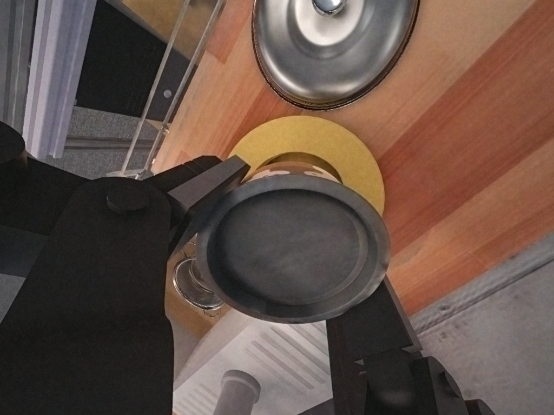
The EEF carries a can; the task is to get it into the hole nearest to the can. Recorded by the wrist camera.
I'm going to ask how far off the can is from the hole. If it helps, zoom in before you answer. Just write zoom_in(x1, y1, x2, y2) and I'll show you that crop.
zoom_in(190, 130, 430, 370)
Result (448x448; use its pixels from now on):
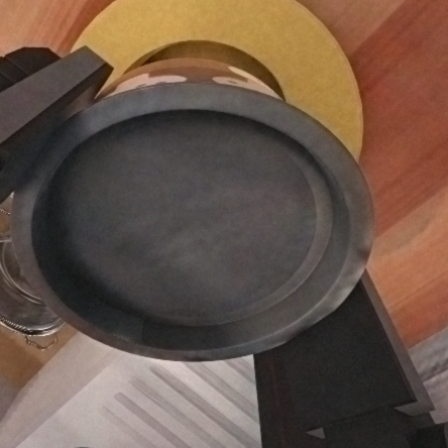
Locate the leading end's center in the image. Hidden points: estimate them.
[185, 171]
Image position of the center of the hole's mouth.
[193, 141]
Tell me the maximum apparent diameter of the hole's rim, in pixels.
196 px
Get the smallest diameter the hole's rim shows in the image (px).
186 px
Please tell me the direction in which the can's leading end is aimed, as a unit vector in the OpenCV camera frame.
[0.05, -0.45, 0.89]
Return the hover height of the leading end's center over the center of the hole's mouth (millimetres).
25 mm
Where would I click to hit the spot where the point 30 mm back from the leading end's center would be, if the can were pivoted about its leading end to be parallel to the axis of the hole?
[162, 230]
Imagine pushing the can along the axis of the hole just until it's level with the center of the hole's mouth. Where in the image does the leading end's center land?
[195, 144]
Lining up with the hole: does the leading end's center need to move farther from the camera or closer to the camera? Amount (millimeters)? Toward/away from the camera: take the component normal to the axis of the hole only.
closer, 1 mm
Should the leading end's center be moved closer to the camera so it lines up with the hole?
yes
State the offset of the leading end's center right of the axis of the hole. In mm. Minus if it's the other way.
+1
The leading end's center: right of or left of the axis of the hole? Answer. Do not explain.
right
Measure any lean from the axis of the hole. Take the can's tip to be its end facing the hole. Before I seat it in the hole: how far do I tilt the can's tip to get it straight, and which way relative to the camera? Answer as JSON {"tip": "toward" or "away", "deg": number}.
{"tip": "away", "deg": 6}
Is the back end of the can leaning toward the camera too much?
No
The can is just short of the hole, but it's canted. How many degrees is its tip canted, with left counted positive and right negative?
+12°
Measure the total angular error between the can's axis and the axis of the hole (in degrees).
13°
